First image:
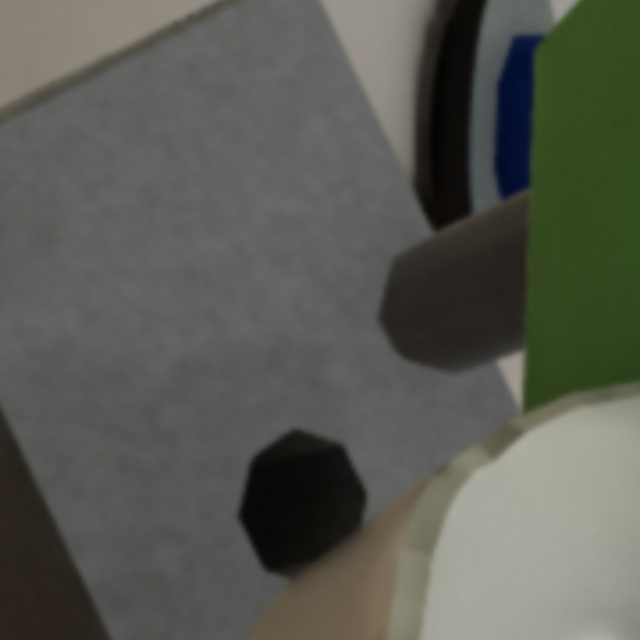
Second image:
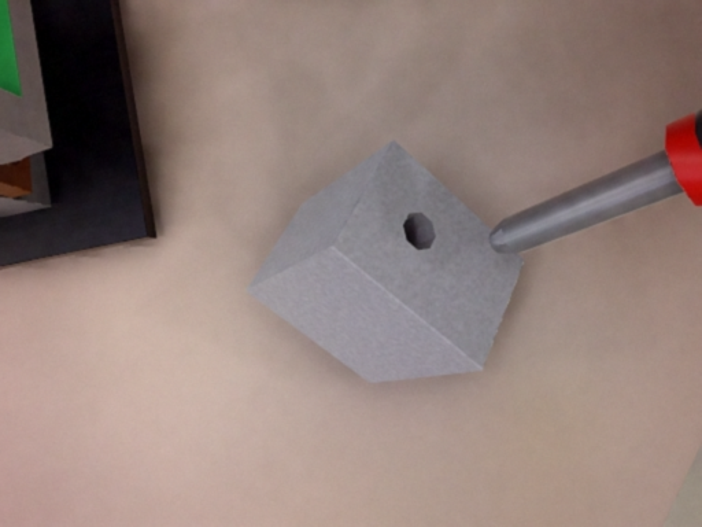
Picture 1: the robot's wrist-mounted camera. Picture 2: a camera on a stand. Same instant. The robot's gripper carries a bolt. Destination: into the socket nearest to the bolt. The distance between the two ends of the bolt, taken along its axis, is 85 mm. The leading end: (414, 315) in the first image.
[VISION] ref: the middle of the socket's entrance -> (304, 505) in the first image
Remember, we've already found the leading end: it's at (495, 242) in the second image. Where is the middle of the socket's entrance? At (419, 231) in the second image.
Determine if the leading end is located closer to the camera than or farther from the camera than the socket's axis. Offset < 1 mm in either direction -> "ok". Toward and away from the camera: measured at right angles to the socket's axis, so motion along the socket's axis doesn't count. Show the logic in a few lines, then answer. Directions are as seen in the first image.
The first image: leading end at (414, 315), socket at (304, 505)
The second image: leading end at (495, 242), socket at (419, 231)
Let g be the gap along the axis, d the offset away from the first image's camera, and s the offset downward in the first image
s ≈ -9.7 mm
In the first image it looks 8.5 mm out along the axis: 0.52 g + 0.85 d + 0.04 s = 8.5
In the second image it looks 14.2 mm out along the axis: 0.66 g - 0.73 d - 0.19 s = 14.2
Solving: g = 18.1 mm, d = -0.6 mm
Answer: ok
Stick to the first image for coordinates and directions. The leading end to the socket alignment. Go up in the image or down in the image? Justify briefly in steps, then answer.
Leading end at (414, 315), socket at (304, 505)
Gap along the axis ≈ 18.1 mm
Pushed straight in, it lands at (267, 360)
Its miss has a component of 150.5 px up in the image
Scale that way ≈ 15.47 px/mm
Offset = 150.5 / 15.47 = 9.7 mm
Answer: down
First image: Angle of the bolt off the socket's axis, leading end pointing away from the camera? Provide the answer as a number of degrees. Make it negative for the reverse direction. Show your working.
Leading end at (414, 315)
10 mm back along its center line: (478, 289)
If it were straight, that would be at (506, 288)
The difference has a component of 25.2 px closer to the camera
At about 13.56 px/mm, that's 25.2 / 13.56 = 1.9 mm
Its tail end leans asin(1.9 / 10) = 11° that way, so its leading end points farther from the camera
Answer: 11
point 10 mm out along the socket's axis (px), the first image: (385, 487)
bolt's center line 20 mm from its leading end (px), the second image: (576, 210)
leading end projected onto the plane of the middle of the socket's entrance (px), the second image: (443, 261)
